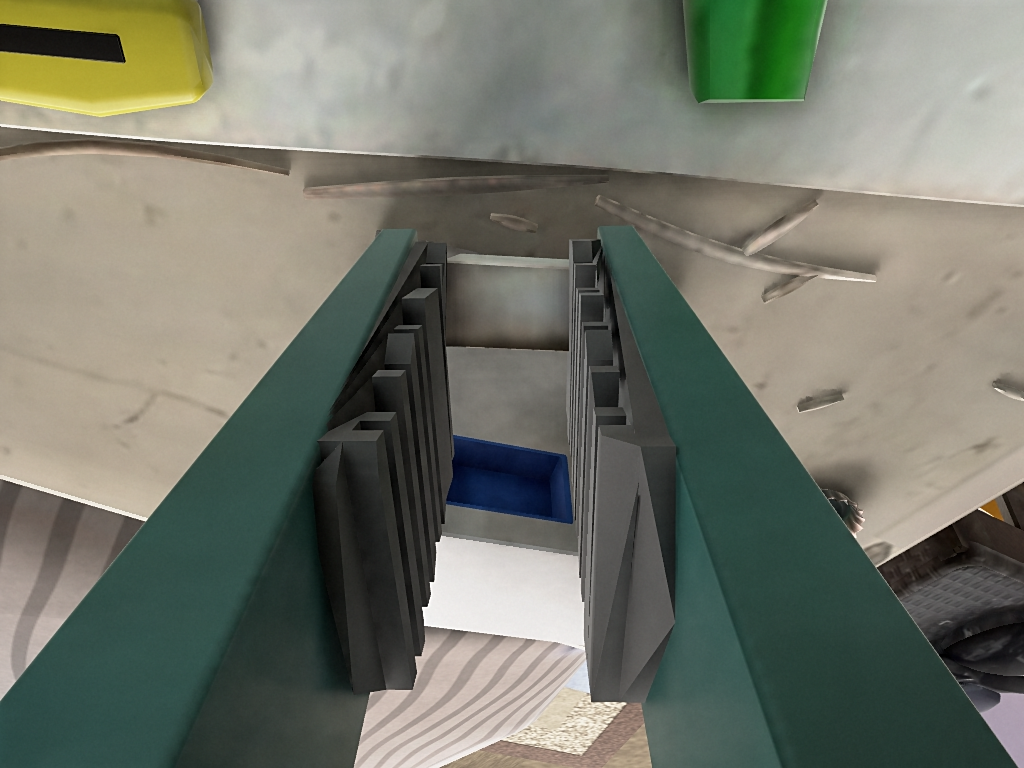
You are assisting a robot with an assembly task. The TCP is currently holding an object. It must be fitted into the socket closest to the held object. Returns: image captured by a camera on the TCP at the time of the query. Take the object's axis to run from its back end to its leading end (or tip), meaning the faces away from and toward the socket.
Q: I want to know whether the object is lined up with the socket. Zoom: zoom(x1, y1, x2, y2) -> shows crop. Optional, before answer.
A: zoom(240, 140, 630, 530)
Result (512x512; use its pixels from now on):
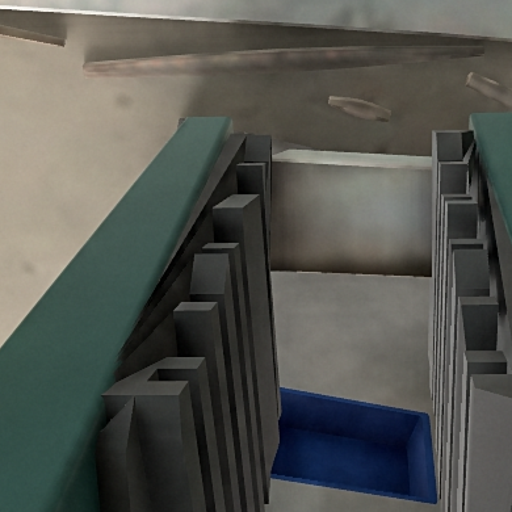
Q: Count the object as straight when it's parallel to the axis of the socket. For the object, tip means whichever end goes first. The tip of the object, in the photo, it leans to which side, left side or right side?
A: right
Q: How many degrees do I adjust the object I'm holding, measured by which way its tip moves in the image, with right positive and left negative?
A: -19°
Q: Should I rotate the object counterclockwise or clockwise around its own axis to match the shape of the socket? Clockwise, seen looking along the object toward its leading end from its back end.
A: Counterclockwise
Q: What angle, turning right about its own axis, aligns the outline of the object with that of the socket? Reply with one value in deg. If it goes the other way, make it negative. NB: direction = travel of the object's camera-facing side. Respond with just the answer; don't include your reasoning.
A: +13
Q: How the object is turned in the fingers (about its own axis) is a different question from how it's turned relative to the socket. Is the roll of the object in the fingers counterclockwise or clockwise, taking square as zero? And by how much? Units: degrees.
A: Clockwise, 8 degrees
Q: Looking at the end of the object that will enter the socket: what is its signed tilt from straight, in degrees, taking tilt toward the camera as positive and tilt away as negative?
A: 23°
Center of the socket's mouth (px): (344, 441)
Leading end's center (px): (359, 263)
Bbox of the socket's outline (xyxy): [255, 388, 429, 498]
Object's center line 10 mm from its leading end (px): (361, 159)
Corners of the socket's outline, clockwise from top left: (263, 388), (421, 416), (429, 498), (255, 471)
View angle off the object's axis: 78 degrees
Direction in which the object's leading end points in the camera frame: [-0.01, 0.96, 0.27]
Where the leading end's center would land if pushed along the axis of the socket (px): (301, 433)
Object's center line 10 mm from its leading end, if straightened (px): (389, 178)
